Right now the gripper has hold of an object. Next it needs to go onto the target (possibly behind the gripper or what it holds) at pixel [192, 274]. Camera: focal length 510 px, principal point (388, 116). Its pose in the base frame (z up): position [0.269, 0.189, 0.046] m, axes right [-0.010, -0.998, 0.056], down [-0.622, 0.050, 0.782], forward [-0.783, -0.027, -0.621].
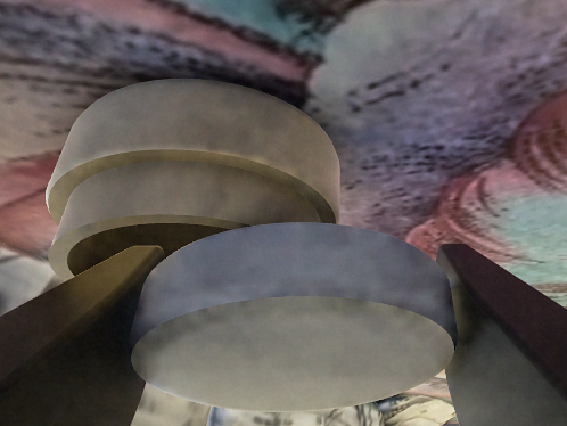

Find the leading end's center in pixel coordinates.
(302, 301)

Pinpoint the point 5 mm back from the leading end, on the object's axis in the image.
(300, 339)

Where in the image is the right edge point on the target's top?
(319, 279)

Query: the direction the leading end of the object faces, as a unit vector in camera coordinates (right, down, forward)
[-0.07, -0.72, 0.69]

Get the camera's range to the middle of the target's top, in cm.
7.6 cm

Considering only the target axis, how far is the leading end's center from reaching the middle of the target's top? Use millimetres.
4 mm

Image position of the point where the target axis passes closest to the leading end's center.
(187, 301)

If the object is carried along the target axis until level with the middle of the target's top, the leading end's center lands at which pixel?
(303, 274)

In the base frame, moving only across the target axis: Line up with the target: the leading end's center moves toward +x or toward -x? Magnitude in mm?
+x, 2 mm

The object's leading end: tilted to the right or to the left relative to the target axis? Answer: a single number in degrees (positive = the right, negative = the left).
0

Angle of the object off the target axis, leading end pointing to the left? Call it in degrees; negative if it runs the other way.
0

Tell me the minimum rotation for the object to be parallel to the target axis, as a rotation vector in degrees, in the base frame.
[-1, -5, 0]

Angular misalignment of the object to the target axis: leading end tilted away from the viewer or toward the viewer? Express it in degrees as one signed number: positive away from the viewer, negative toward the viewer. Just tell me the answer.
+6

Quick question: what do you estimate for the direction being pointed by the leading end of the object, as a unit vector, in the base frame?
[-0.10, 0.02, -1.00]

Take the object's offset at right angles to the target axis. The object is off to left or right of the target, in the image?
Right

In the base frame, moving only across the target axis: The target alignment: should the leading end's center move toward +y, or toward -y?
+y

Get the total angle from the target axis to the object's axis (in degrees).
6°
